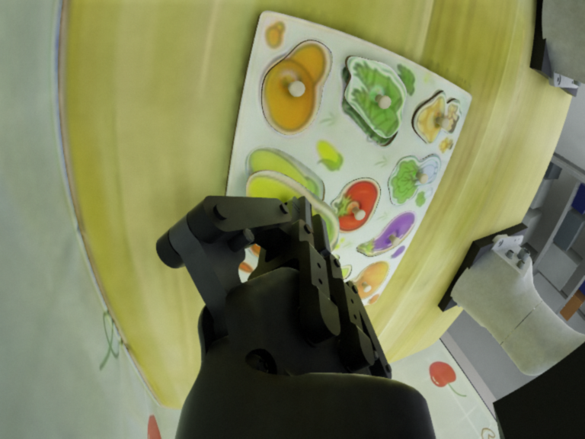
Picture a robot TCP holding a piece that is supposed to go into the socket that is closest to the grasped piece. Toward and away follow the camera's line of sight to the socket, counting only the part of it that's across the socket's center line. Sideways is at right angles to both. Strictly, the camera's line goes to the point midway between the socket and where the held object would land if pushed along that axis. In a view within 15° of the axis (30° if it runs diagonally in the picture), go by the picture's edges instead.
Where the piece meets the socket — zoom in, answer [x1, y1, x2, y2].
[210, 130, 370, 290]
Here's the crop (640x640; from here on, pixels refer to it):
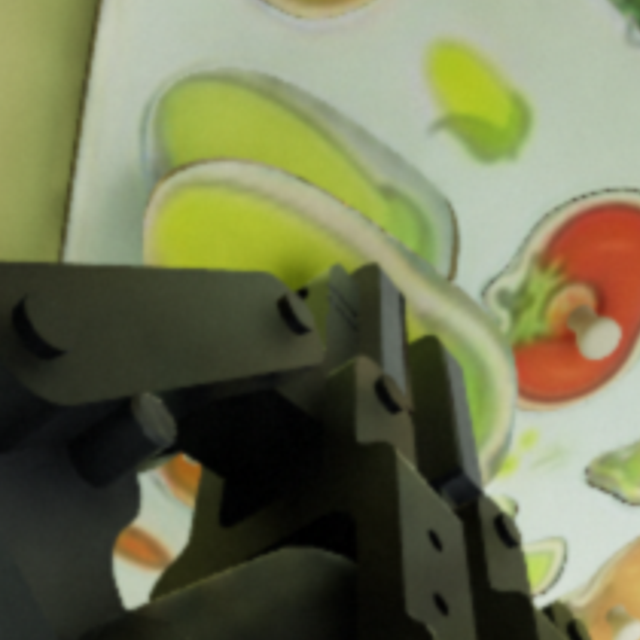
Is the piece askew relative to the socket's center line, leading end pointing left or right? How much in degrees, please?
right, 1°
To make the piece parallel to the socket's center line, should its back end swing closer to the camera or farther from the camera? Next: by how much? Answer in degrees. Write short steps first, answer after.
If it were straight, the piece would be seen about 39° from end-on
It's seen about 26° from end-on
Its back end leans 39 - 26 = 13° closer to the camera, so its leading end points farther from the camera
Answer: farther, 13°
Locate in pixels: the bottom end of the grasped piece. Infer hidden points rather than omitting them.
(330, 351)
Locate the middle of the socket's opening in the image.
(308, 230)
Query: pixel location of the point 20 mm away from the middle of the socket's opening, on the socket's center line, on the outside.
(340, 281)
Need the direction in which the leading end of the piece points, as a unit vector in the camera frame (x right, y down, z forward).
[-0.19, -0.40, 0.90]
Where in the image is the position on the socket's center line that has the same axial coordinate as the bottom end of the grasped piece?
(368, 326)
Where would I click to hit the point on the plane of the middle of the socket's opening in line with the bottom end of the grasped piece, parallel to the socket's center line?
(274, 252)
